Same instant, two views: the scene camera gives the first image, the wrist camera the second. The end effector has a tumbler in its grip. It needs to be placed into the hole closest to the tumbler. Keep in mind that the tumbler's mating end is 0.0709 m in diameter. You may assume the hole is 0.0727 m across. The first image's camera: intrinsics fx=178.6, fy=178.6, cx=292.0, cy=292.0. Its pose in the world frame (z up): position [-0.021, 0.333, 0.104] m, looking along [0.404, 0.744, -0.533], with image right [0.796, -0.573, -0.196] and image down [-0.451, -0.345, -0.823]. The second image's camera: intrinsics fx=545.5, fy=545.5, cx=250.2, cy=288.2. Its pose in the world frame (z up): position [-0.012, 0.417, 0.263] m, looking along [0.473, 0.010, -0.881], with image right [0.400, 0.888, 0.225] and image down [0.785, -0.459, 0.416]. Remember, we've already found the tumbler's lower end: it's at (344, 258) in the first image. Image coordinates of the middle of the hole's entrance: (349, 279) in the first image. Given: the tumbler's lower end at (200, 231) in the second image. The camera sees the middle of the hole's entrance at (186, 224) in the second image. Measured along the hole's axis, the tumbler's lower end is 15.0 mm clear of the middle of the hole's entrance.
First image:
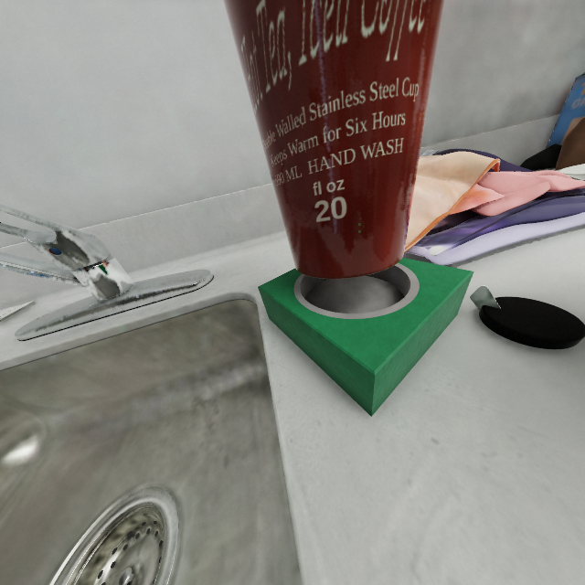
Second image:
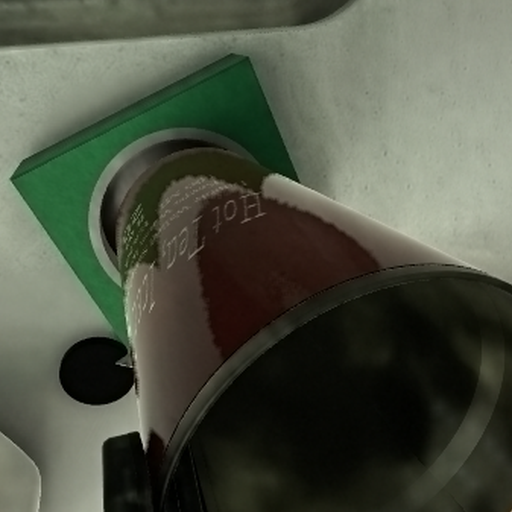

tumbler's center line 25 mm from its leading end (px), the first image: (341, 220)
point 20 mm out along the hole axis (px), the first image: (349, 253)
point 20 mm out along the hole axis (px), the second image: (192, 239)
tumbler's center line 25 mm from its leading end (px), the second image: (217, 254)
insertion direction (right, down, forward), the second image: [-0.22, -0.42, 0.88]
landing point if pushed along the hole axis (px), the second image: (196, 220)
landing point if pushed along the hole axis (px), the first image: (345, 277)

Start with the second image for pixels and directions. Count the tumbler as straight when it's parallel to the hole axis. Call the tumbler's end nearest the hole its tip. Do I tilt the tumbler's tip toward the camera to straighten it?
No.

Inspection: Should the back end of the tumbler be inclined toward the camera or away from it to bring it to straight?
The back end should be inclined 3° toward the camera.

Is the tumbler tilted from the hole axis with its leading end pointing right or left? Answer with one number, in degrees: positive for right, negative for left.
-5

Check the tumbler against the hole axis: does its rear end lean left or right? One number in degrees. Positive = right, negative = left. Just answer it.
5

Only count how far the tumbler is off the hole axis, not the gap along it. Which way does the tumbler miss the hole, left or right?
right

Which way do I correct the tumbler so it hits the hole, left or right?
left

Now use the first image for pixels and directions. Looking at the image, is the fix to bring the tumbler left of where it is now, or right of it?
The fix is to bring it right.

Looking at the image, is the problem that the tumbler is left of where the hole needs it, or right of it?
It's left of it.
